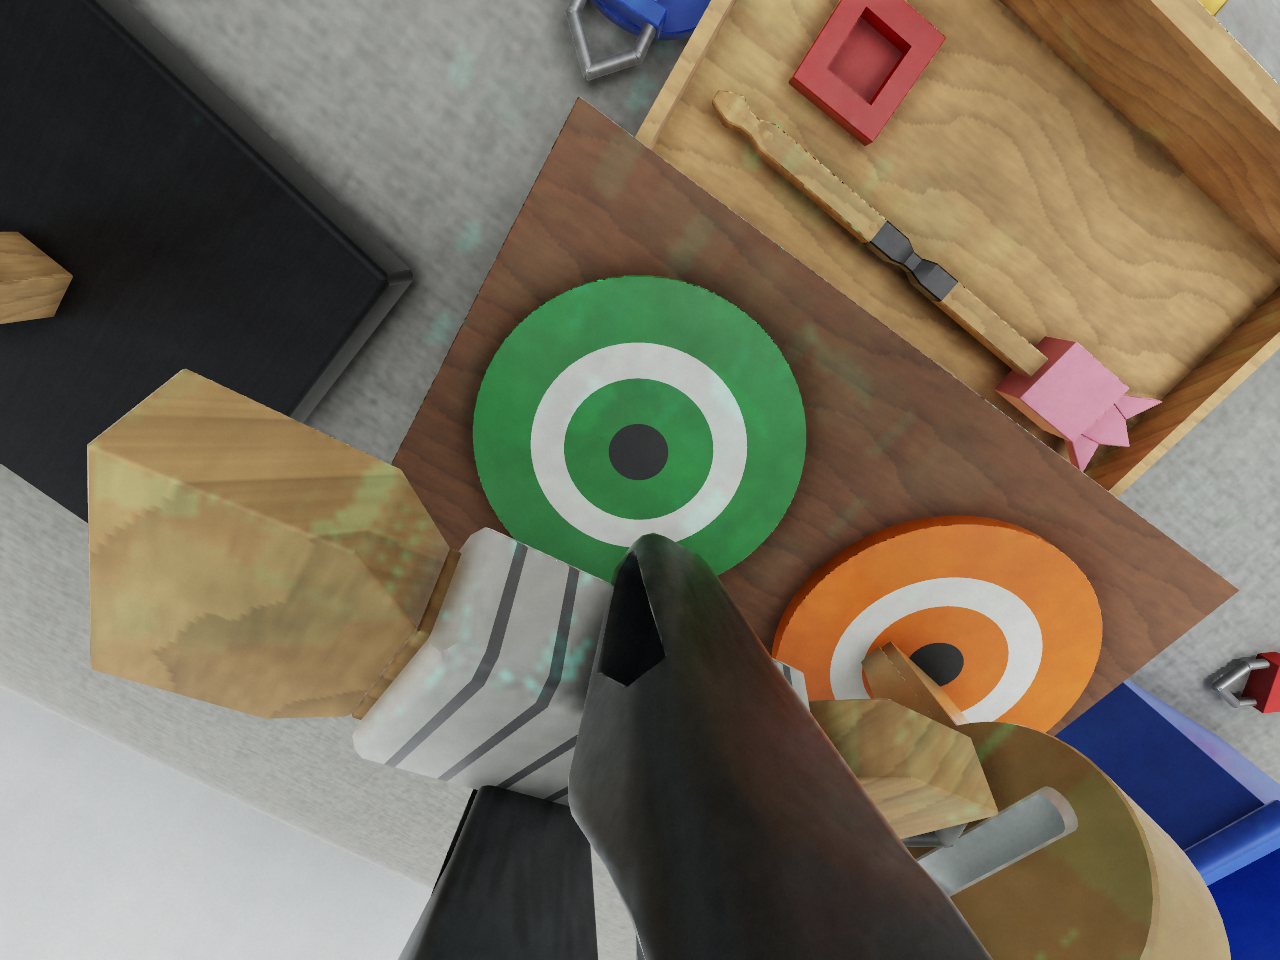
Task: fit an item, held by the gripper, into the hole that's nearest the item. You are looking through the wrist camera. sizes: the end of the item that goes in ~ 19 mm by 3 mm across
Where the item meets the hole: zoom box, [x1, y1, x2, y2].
[770, 600, 1130, 960]
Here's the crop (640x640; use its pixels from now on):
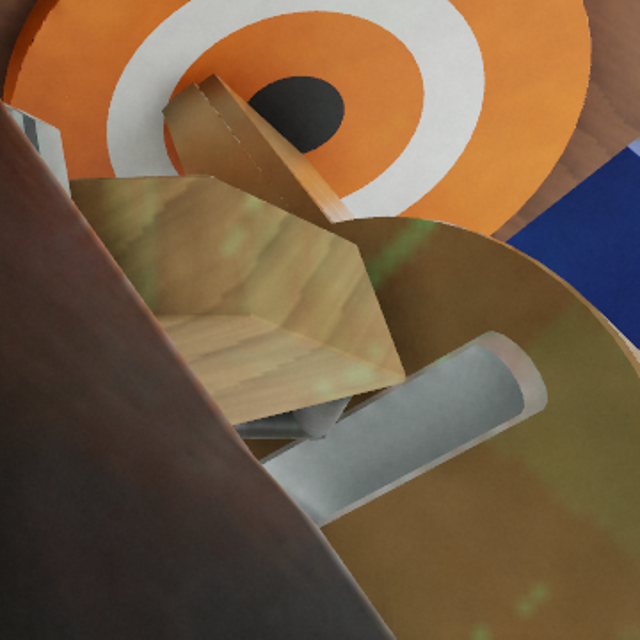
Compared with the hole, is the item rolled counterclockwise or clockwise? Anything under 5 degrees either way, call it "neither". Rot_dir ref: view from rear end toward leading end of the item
clockwise
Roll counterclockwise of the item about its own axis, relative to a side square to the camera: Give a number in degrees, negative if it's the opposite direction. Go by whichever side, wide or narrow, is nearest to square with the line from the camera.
28
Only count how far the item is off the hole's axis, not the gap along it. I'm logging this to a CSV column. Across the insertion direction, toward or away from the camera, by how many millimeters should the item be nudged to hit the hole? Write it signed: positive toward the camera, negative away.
2.6
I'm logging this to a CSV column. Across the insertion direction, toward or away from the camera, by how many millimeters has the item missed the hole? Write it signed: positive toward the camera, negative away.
-2.6
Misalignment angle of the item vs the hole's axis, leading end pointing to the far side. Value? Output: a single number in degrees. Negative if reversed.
5
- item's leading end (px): x=321, y=419
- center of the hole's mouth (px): x=380, y=442
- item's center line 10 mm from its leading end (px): x=233, y=387
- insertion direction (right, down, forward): [0.73, 0.64, 0.25]
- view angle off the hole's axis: 33 degrees
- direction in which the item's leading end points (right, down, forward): [0.82, 0.45, 0.35]
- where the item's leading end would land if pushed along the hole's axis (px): x=339, y=434
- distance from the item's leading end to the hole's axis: 3.0 mm
